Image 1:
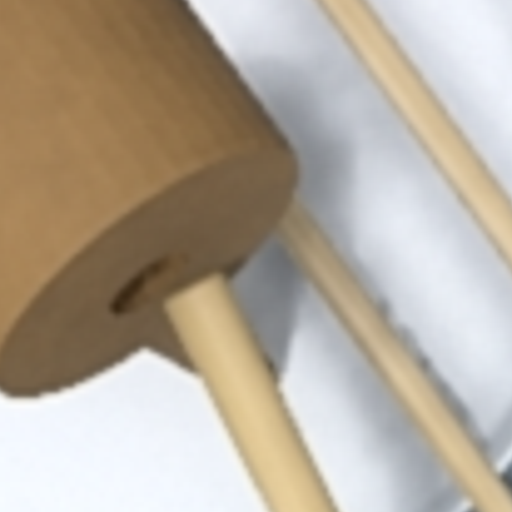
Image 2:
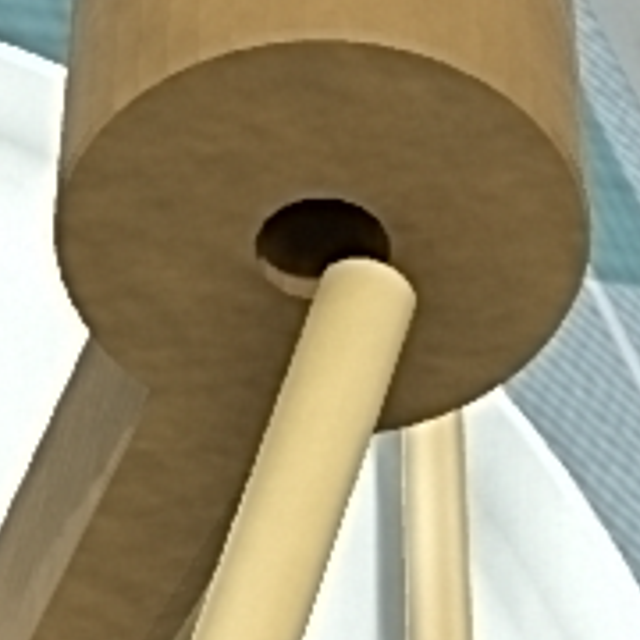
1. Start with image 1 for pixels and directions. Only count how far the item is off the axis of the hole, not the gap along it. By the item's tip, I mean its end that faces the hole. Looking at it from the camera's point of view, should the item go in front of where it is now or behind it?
behind
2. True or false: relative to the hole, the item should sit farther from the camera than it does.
True
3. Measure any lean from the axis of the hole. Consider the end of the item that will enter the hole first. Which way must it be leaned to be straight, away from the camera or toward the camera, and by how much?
Away from the camera, 18°
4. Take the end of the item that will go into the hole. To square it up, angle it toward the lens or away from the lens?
Away from the lens
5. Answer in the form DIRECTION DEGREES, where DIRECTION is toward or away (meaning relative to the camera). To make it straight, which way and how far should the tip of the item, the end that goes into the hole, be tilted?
away 18
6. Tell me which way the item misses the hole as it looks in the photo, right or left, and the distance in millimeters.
Right, 2.4 millimeters
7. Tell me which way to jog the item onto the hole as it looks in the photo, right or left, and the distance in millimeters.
Left, 2.4 millimeters
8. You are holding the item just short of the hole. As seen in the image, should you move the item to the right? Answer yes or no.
No
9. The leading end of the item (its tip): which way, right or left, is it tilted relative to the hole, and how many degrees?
Right, 9°
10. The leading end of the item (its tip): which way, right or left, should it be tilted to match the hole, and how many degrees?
Left, 9°
